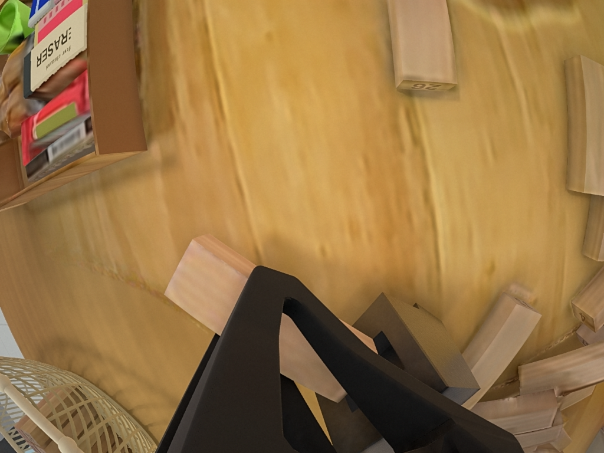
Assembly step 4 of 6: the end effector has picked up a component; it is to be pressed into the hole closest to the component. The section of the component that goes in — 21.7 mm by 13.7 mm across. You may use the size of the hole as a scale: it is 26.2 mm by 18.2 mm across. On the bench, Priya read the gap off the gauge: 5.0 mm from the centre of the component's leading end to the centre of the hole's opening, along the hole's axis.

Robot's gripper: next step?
Swing the component's tail end 16° down in the image and 21° closer to the camera, pivoting on its leading end. Turn it 8° clockwise, as seen from its tail end. Then guide it straight in.
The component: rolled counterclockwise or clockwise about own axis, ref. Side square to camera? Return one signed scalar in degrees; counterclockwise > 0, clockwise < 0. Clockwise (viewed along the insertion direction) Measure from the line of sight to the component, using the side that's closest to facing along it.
-26
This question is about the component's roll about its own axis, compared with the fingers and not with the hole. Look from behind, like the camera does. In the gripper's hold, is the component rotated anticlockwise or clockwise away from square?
It's rotated anticlockwise by 13 degrees.
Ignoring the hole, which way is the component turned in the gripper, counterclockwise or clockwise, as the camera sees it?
It's turned counterclockwise in the gripper.
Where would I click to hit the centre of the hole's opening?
(367, 372)
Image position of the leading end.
(356, 371)
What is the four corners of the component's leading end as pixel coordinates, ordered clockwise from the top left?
(373, 338), (380, 358), (338, 403), (336, 381)
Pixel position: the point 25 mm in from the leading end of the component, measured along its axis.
(293, 335)
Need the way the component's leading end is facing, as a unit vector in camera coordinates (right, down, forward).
[0.83, 0.55, 0.00]
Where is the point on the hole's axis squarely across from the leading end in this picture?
(357, 370)
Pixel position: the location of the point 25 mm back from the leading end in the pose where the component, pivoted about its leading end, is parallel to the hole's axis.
(296, 357)
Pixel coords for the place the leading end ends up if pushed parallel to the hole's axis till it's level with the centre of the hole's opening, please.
(366, 373)
